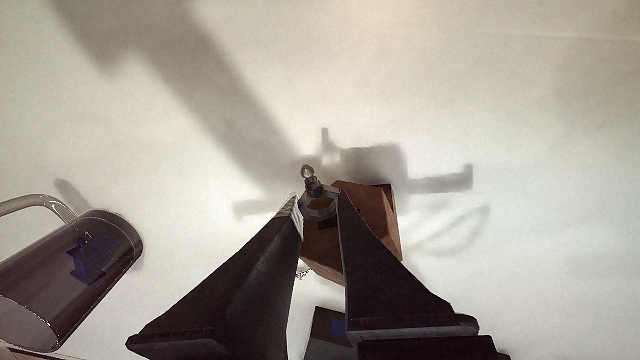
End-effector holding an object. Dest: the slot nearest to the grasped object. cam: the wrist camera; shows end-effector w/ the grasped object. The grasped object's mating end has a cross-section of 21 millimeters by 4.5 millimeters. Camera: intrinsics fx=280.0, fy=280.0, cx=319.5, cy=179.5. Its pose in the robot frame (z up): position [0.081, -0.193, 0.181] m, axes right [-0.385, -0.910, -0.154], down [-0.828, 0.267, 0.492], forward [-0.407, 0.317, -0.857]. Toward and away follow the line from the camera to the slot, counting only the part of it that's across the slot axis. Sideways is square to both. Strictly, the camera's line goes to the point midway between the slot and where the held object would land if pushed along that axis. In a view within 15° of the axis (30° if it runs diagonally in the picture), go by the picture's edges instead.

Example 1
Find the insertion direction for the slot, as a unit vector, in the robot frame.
[-0.94, 0.00, -0.33]
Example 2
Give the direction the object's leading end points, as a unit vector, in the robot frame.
[-0.94, 0.17, -0.31]
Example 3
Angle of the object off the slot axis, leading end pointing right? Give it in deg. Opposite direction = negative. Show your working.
Leading end at (325, 215)
30 mm back along its center line: (309, 176)
If it were straight, that would be at (298, 180)
The difference has a component of 10.5 px right
At about 2.25 px/mm, that's 10.5 / 2.25 = 4.7 mm
Its tail end leans asin(4.7 / 30) = 9° that way, so its leading end points left
Answer: -9
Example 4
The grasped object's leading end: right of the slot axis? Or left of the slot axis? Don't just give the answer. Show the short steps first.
Leading end at (325, 215), slot at (338, 219)
Gap along the axis ≈ 7.3 mm
Pushed straight in, it lands at (331, 223)
Its miss has a component of 8.1 px left
Scale that way ≈ 1.87 px/mm
Offset = 8.1 / 1.87 = 4.3 mm
Answer: left
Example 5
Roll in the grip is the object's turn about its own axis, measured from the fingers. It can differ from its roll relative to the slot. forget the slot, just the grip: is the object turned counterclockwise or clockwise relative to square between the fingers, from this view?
counterclockwise
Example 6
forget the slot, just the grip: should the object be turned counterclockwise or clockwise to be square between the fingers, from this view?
clockwise
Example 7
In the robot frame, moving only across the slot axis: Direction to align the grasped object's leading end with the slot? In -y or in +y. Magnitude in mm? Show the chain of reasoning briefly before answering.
Move right ≈ 4.3 mm, along [0.16, -0.88, -0.45]
Move away from the camera ≈ -1.1 mm, along [0.29, 0.48, -0.83]
y: 4.3 × -0.88 + -1.1 × 0.48 = -4.3 mm
Answer: -y, 4.3 mm
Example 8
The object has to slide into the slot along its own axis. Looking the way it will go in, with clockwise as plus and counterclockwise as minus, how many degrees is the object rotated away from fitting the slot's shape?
-14°
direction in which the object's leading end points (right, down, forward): [0.26, 0.67, 0.70]
